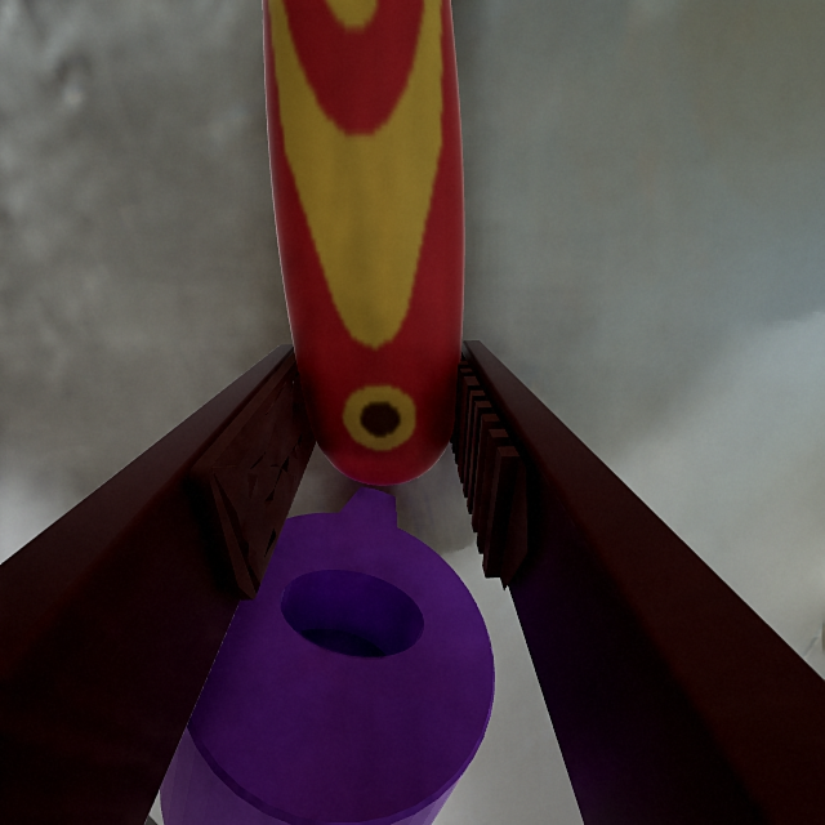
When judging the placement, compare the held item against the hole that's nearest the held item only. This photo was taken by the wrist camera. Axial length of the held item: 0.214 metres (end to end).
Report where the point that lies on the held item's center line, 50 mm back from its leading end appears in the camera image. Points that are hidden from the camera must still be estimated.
(371,231)
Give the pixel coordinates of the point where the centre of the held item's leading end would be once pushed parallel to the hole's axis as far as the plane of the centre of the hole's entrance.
(357,568)
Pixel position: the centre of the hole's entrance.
(354,608)
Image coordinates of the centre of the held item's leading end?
(387,480)
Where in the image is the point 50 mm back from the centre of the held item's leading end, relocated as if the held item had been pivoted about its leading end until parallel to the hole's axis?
(467,248)
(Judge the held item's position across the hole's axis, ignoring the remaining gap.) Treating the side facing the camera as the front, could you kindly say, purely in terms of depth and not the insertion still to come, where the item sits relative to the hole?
Behind it
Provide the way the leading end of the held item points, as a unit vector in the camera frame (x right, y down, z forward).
[0.03, 0.93, 0.38]
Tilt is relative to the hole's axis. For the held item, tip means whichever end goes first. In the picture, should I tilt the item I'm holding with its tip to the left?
Yes
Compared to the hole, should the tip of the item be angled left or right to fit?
Left.
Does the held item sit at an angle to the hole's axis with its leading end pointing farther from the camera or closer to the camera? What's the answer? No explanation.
farther
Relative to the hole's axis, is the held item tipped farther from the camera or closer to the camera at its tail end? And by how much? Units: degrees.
closer, 5°
